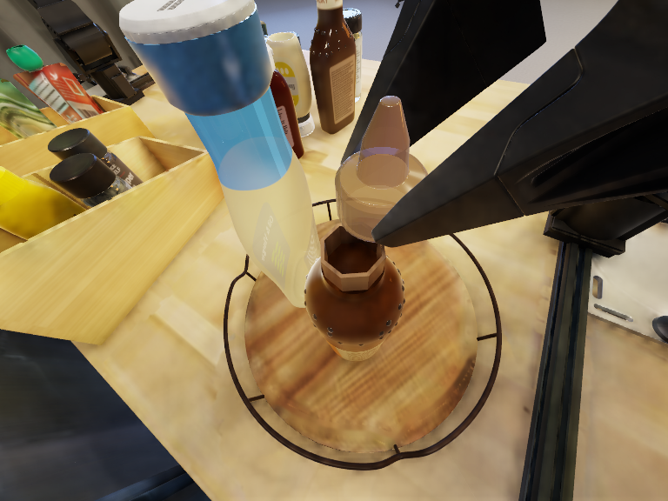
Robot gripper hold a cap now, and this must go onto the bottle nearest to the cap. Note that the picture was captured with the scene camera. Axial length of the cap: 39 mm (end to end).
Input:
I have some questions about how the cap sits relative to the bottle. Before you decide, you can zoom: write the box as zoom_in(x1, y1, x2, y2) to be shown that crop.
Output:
zoom_in(220, 70, 490, 340)
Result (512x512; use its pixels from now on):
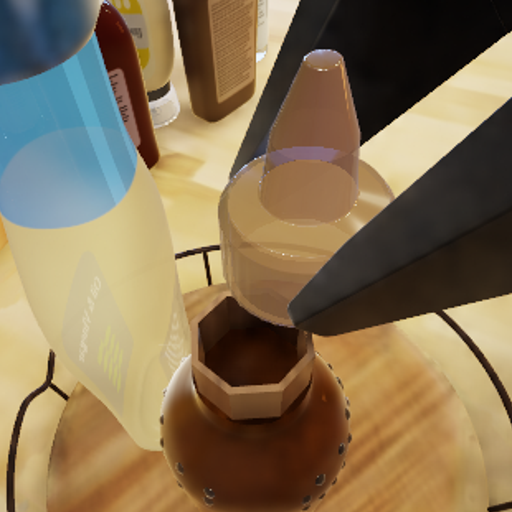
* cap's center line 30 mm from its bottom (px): (315, 124)
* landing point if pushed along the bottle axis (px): (297, 277)
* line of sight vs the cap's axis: 41°
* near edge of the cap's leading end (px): (297, 329)
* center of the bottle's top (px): (250, 337)
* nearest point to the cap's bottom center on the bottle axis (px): (250, 326)
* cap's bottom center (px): (298, 265)
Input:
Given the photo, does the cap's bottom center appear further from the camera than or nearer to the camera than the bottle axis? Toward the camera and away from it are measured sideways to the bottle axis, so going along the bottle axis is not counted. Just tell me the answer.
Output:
further
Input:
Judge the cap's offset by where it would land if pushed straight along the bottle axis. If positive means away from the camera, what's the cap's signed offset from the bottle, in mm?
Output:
+15.0 mm
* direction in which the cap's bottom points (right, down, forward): [0.08, 0.51, 0.85]
